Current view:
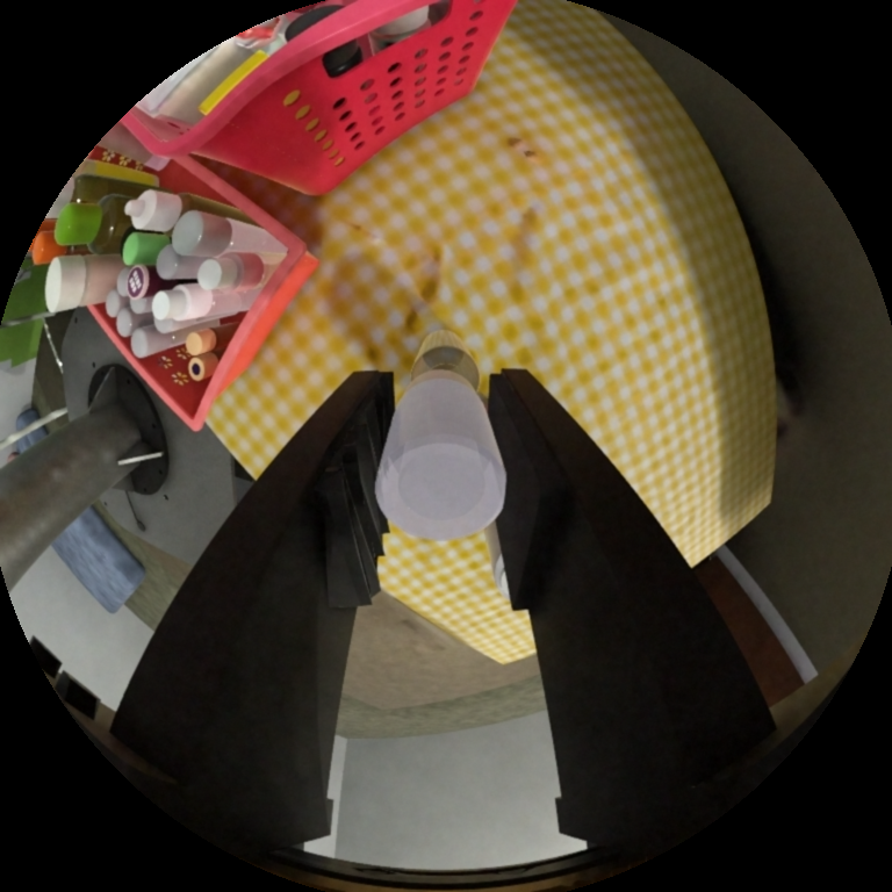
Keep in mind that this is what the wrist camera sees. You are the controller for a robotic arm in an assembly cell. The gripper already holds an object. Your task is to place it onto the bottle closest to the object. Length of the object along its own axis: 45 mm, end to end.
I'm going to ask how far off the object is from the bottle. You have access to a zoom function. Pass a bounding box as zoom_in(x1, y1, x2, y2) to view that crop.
zoom_in(320, 280, 530, 490)
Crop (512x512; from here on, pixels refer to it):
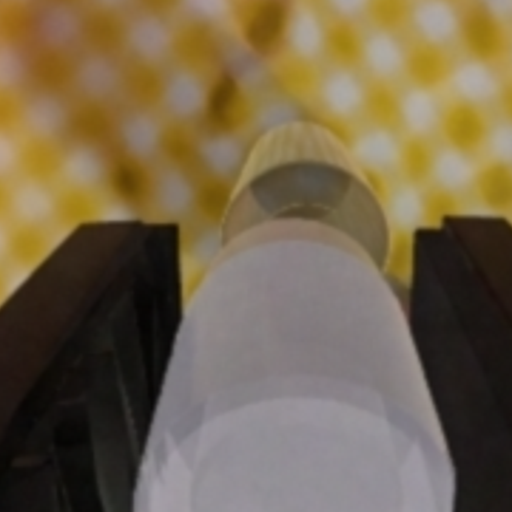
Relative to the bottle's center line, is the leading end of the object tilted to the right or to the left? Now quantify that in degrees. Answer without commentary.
0°
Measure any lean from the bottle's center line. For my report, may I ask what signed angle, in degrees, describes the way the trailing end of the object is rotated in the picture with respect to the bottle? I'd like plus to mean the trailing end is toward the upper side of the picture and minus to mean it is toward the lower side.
-2°
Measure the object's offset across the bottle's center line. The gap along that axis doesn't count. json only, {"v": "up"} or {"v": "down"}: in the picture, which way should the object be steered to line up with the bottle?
{"v": "down"}
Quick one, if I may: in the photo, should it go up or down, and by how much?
Down, 2.5 mm
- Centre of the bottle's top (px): (306, 257)
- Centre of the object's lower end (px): (292, 308)
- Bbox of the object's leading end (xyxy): [199, 218, 385, 391]
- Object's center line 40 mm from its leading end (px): (296, 492)
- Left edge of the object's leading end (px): (199, 309)
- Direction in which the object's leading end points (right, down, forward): [-0.02, -0.47, 0.88]
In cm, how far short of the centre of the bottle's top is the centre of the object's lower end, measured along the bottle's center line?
Unclear from nearly end-on: about 2.60 to 4.00 cm. A look from the side would help.
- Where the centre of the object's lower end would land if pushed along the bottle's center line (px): (291, 242)
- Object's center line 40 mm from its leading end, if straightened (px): (295, 474)
